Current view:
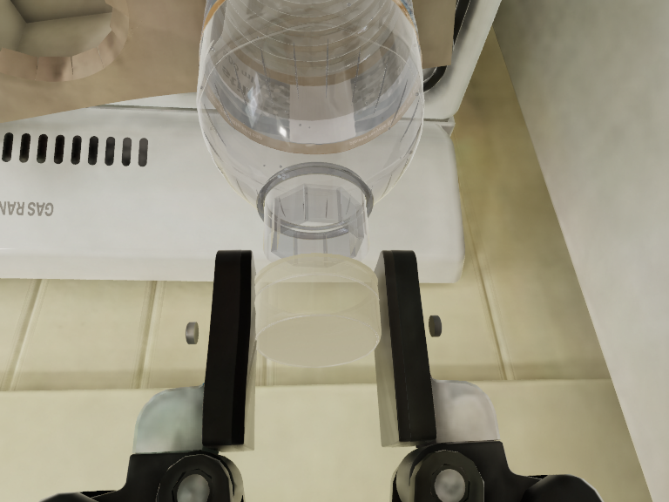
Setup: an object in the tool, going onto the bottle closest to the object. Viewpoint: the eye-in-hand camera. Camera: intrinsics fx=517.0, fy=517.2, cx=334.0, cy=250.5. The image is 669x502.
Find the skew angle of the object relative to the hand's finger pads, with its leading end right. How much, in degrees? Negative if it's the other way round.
0

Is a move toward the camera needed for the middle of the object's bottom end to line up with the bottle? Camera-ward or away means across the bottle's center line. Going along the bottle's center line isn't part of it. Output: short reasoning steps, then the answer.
Leading end at [315, 288], bottle at [316, 244]
Gap along the axis ≈ 11.8 mm
Pushed straight on, it lands at [314, 243]
Its miss has a component of 1.6 px toward the camera
Scale that way ≈ 2.34 px/mm
Offset = 1.6 / 2.34 = 0.7 mm
Answer: no

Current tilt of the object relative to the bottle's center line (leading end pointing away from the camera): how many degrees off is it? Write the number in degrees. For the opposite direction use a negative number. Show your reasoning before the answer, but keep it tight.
Leading end at [315, 288]
10 mm back along its center line: [316, 329]
If it were straight, that would be at [316, 330]
The difference has a component of 0.9 px toward the camera
At about 1.92 px/mm, that's 0.9 / 1.92 = 0.5 mm
Its rear end leans asin(0.5 / 10) = 3° that way, so its leading end points away from the camera
Answer: 3
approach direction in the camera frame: [-0.05, -0.85, 0.53]
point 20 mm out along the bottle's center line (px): [319, 324]
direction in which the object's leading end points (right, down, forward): [-0.04, -0.82, 0.57]
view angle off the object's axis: 59°
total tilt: 3°
